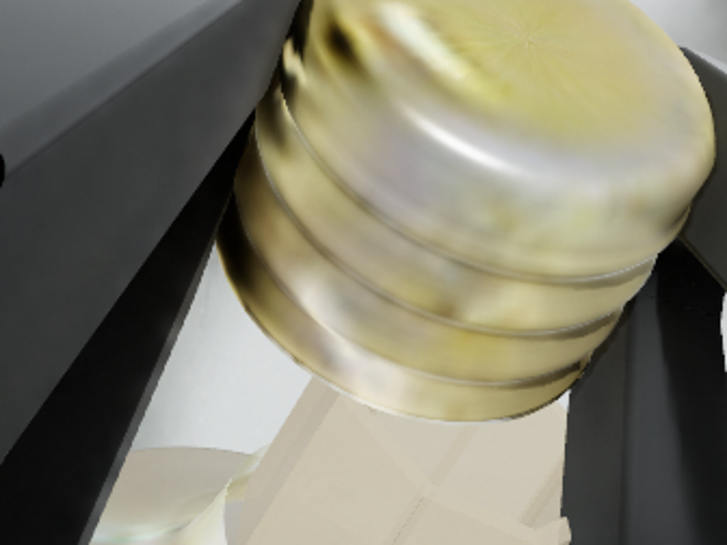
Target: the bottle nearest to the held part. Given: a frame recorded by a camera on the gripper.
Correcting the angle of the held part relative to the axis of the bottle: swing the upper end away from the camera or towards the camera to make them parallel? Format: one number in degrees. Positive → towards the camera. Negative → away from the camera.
-17

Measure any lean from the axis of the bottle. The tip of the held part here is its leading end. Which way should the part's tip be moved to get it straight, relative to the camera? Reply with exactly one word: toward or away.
toward

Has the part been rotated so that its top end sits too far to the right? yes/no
no

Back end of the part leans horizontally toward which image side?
Left

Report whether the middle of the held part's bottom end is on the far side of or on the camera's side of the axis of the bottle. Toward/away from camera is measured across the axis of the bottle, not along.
far side

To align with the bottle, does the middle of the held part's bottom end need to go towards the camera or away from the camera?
towards

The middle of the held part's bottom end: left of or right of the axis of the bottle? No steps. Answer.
left

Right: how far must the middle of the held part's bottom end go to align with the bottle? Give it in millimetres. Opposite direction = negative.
9
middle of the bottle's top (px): [475, 417]
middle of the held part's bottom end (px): [414, 252]
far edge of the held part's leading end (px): [483, 155]
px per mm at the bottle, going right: 15.7
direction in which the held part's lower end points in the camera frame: [-0.38, 0.78, 0.50]
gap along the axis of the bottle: 7 mm
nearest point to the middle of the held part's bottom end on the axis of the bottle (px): [530, 334]
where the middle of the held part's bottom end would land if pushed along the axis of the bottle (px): [362, 335]
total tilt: 18°
